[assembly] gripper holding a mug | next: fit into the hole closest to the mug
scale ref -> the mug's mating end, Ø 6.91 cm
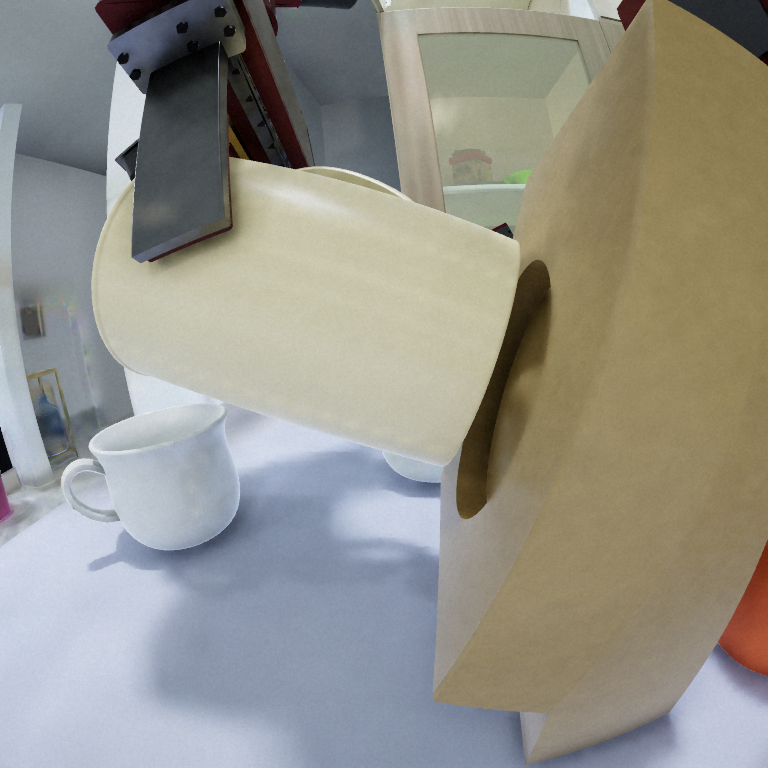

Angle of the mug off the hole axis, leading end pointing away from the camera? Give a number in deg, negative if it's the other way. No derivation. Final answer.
-1

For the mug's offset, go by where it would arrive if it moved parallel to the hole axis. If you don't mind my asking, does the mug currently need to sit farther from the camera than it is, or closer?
closer

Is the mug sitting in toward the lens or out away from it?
out
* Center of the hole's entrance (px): [497, 387]
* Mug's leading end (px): [479, 353]
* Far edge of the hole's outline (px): [479, 378]
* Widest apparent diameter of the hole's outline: 269 px
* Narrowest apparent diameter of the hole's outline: 58 px
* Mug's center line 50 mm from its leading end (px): [319, 302]
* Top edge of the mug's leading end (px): [512, 246]
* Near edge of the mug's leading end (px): [499, 353]
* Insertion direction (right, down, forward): [0.96, 0.28, -0.08]
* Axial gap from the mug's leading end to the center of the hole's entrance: 5.9 mm
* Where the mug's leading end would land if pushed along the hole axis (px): [498, 359]
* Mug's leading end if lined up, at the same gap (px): [476, 381]
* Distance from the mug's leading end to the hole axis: 12.1 mm
